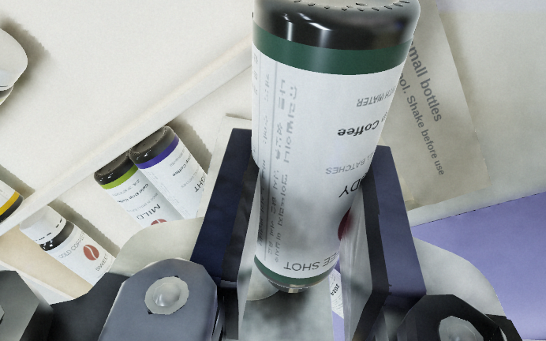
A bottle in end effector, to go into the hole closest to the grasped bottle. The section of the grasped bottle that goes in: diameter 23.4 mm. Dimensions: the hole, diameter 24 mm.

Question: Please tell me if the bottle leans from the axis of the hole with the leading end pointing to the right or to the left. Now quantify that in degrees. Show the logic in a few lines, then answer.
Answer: Leading end at (291, 268)
50 mm back along its center line: (316, 116)
If it were straight, that would be at (349, 121)
The difference has a component of 33.1 px to the left
At about 5.47 px/mm, that's 33.1 / 5.47 = 6.1 mm
Its rear end leans asin(6.1 / 50) = 7° that way, so its leading end points to the right
So: 7° right
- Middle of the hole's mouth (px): (249, 263)
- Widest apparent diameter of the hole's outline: 80 px
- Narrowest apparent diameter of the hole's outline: 67 px
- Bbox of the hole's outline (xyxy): [209, 232, 288, 300]
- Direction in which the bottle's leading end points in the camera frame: [-0.05, 0.68, 0.73]
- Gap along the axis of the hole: 3.1 mm
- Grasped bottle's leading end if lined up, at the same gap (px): (250, 257)
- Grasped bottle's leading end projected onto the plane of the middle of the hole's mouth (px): (289, 273)
